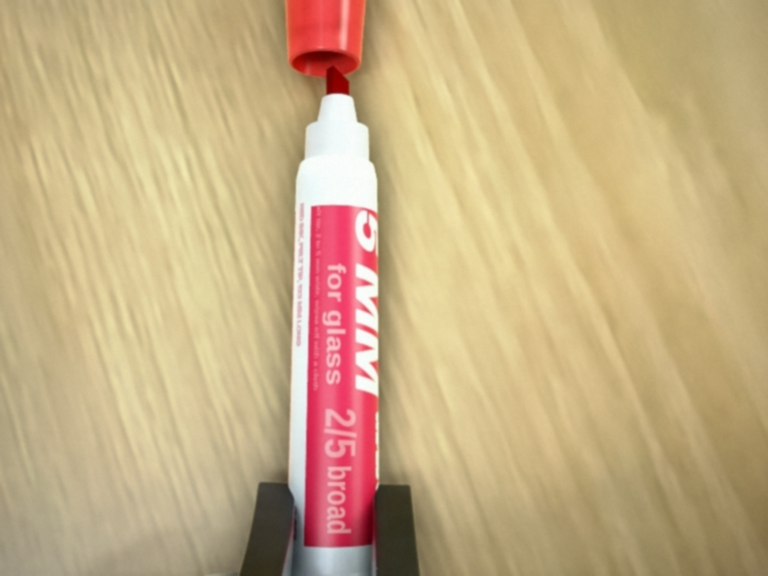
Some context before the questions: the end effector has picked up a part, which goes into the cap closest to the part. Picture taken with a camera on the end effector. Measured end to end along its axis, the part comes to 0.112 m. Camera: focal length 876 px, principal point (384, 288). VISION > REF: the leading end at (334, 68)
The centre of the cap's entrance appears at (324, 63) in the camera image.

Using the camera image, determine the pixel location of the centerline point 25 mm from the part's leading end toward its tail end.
(333, 186)
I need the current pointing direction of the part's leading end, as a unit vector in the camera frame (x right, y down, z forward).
[0.00, -0.99, 0.15]
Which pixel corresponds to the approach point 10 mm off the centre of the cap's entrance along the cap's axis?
(323, 109)
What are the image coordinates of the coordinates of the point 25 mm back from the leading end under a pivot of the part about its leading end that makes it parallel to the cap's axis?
(333, 185)
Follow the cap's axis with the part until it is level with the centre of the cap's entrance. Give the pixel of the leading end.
(334, 63)
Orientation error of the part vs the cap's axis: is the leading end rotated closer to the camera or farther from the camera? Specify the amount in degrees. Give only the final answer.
0°
